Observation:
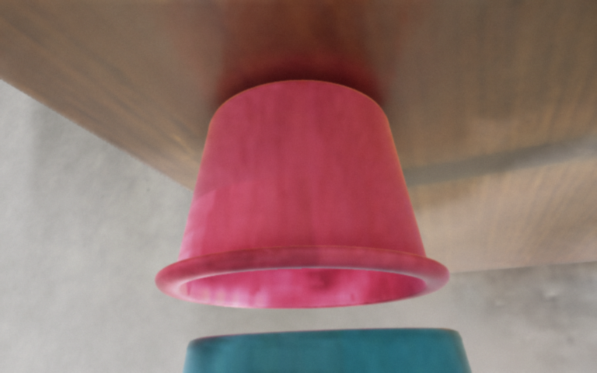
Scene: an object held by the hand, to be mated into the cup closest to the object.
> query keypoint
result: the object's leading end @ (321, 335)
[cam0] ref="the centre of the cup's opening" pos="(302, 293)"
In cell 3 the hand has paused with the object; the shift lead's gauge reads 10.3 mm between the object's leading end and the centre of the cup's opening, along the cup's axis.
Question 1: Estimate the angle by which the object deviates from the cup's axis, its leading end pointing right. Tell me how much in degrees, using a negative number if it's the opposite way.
-1

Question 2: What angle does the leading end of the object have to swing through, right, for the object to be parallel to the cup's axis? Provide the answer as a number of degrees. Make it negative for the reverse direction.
+1

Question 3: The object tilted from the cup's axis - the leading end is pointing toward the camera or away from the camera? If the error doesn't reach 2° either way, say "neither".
neither

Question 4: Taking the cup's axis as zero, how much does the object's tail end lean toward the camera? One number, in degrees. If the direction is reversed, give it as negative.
-1

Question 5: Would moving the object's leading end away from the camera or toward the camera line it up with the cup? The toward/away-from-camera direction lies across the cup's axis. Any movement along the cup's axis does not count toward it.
Away

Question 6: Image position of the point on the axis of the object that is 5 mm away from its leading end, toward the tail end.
(323, 360)

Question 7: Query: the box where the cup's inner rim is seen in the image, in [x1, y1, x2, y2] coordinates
[177, 269, 423, 307]

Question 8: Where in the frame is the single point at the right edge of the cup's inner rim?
(422, 291)

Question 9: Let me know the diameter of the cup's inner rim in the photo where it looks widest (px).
246 px

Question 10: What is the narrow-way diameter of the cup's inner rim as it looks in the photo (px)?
38 px

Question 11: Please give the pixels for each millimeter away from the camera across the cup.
0.6

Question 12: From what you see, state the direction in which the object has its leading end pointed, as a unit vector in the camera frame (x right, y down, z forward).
[-0.03, -0.92, 0.38]

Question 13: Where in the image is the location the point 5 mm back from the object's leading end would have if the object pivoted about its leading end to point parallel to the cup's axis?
(322, 360)

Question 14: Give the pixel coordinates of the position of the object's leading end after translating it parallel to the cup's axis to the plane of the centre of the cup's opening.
(320, 287)

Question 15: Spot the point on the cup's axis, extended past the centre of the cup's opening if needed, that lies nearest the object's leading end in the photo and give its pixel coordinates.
(303, 337)
